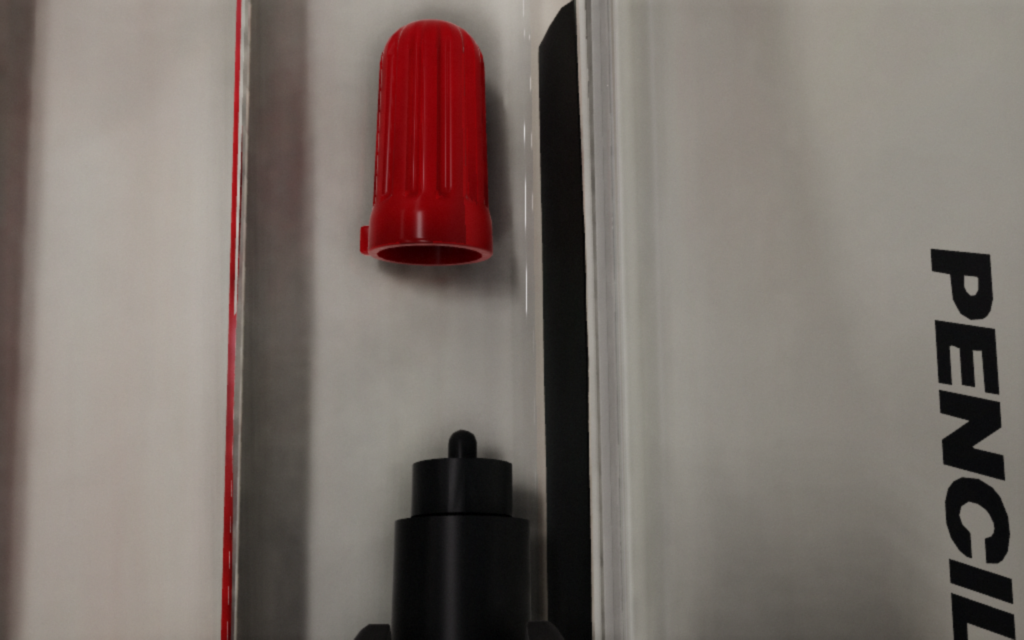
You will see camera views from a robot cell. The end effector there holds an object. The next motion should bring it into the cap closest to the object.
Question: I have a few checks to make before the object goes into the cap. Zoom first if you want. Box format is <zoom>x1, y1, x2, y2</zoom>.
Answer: <zoom>120, 50, 710, 640</zoom>
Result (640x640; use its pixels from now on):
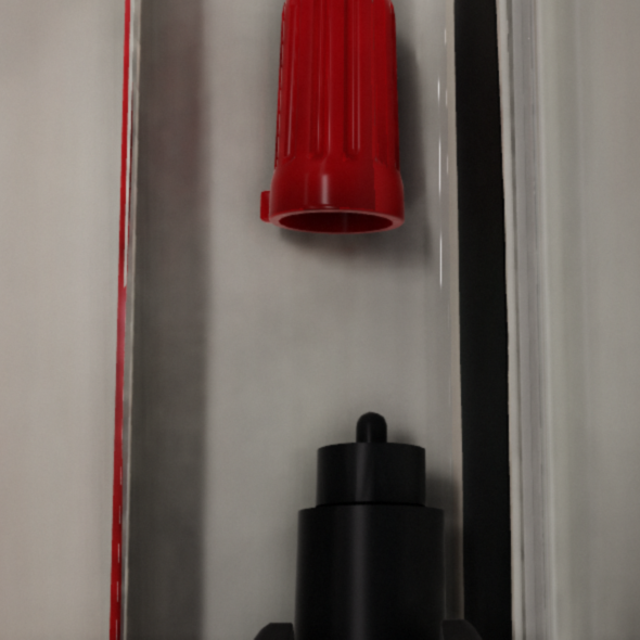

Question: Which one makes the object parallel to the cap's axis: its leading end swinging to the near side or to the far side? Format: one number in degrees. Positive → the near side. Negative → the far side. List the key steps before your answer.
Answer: If it were straight, the object would be seen about 91° from end-on
It's seen about 79° from end-on
Its rear end leans 91 - 79 = 12° to the near side, so its leading end points to the far side
Answer: 12

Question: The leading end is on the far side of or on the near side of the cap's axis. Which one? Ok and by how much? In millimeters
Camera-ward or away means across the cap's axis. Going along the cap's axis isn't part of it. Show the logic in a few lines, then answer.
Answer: Leading end at (371, 411), cap at (336, 222)
Gap along the axis ≈ 24.9 mm
Pushed straight in, it lands at (372, 220)
Its miss has a component of 3.2 px to the near side
Scale that way ≈ 1.39 px/mm
Offset = 3.2 / 1.39 = 2.3 mm
Answer: 2.3 mm to the near side

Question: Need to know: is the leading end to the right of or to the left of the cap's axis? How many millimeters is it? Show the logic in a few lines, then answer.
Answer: Leading end at (371, 411), cap at (336, 222)
Gap along the axis ≈ 24.9 mm
Pushed straight in, it lands at (372, 220)
Its miss has a component of 36.5 px right
Scale that way ≈ 7.61 px/mm
Offset = 36.5 / 7.61 = 4.8 mm
Answer: 4.8 mm right
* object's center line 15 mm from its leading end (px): (370, 532)
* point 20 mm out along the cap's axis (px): (334, 373)
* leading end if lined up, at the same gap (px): (334, 411)
